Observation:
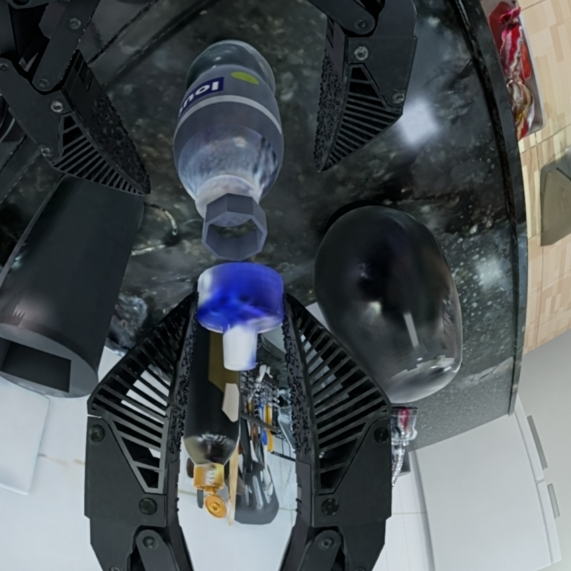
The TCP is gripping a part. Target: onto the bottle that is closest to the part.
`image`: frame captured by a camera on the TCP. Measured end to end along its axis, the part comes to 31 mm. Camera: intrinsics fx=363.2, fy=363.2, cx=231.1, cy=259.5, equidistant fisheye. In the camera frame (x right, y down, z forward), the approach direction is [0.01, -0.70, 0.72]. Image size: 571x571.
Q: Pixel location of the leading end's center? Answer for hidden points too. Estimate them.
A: [240, 281]

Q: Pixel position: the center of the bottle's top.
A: [233, 237]

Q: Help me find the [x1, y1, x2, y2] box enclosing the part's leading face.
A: [198, 261, 282, 298]

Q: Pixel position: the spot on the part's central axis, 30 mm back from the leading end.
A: [239, 364]

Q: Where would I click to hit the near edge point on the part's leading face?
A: [240, 261]

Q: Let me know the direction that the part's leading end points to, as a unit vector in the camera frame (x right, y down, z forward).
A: [0.02, -0.87, 0.50]

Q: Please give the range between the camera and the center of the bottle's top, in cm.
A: 13.4 cm

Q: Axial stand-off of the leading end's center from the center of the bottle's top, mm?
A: 14 mm

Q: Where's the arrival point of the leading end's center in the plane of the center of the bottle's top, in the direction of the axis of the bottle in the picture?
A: [240, 254]

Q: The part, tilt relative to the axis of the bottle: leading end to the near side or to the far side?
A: Near side

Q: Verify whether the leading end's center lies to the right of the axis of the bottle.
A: Yes

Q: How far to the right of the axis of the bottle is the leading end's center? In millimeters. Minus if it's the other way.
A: 2

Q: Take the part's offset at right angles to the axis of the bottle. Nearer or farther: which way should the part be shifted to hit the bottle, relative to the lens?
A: Nearer

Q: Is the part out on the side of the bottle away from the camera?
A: Yes

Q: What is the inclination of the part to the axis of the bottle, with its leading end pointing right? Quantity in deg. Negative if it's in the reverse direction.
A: 1
